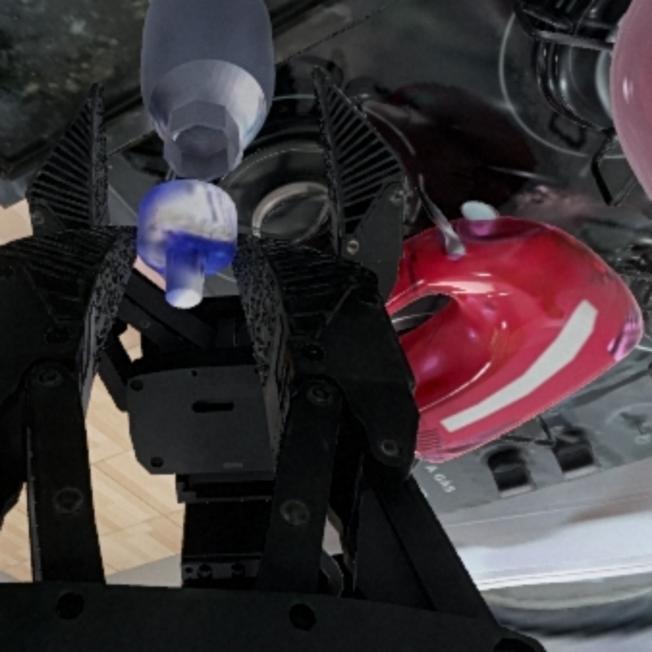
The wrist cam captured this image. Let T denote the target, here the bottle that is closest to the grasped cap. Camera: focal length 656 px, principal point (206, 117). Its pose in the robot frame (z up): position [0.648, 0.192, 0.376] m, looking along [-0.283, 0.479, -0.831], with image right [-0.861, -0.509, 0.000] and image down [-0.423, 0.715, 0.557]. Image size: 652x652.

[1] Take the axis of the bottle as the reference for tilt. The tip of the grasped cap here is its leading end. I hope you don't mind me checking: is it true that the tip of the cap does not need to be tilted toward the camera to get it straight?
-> Yes

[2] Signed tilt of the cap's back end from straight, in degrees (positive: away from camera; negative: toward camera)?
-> +8°

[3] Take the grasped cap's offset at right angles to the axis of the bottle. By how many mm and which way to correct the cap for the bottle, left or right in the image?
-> 4 mm right

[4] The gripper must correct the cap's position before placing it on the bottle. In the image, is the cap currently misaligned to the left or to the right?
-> To the left

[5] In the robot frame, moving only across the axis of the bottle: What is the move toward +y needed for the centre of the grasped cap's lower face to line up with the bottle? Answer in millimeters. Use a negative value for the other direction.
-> -12

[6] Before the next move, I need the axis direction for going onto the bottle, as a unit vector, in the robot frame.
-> [0.00, 0.00, -1.00]

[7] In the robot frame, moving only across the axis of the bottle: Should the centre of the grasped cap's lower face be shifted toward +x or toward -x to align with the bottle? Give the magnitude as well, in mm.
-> +x, 2 mm

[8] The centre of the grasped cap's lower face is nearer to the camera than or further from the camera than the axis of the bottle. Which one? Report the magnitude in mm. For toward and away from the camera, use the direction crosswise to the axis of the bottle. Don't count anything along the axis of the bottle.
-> further, 11 mm

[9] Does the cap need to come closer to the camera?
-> Yes.

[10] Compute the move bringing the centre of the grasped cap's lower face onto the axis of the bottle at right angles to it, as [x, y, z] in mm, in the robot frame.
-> [2.2, -11.9, 0.0]

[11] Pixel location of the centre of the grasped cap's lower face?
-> (187, 211)

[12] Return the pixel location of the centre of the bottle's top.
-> (201, 152)

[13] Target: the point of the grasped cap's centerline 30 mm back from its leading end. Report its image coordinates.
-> (183, 295)

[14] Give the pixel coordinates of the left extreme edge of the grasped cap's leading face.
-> (139, 209)

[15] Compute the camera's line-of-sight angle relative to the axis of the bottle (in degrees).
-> 37°

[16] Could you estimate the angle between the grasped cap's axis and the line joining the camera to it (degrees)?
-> 50°

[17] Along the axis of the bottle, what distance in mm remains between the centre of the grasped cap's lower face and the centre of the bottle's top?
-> 15 mm

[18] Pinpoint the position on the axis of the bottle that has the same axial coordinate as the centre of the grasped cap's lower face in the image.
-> (201, 182)

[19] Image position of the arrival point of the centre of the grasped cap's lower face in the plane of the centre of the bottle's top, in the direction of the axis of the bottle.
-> (188, 180)

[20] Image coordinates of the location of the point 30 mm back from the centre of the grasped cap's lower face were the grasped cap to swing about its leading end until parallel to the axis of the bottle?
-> (185, 286)
